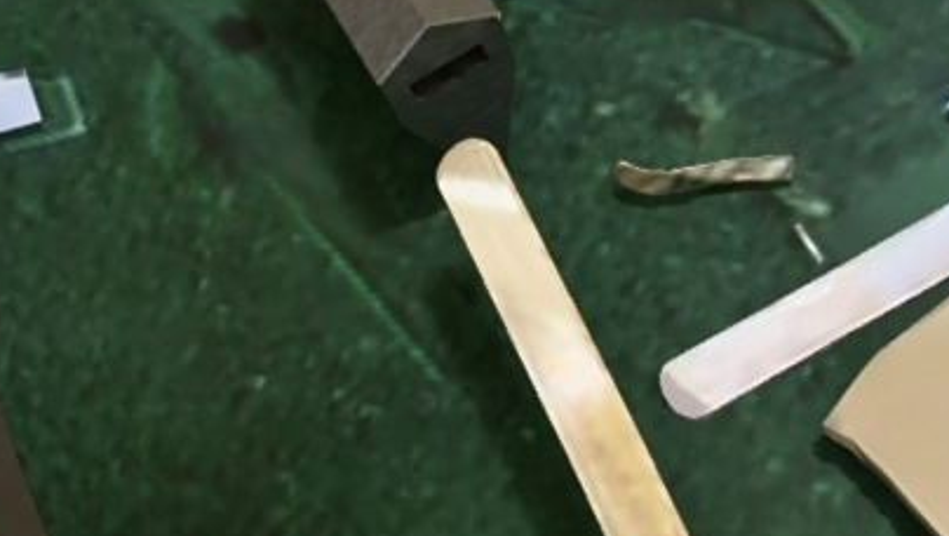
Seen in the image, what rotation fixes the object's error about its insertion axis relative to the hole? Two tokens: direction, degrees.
clockwise 23
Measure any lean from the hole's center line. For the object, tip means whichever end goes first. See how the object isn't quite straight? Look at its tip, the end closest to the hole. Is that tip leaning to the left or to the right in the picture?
Right
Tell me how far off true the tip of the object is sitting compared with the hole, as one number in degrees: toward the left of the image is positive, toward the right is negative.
-6°
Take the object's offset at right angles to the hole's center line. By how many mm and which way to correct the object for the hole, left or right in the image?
4.6 mm right
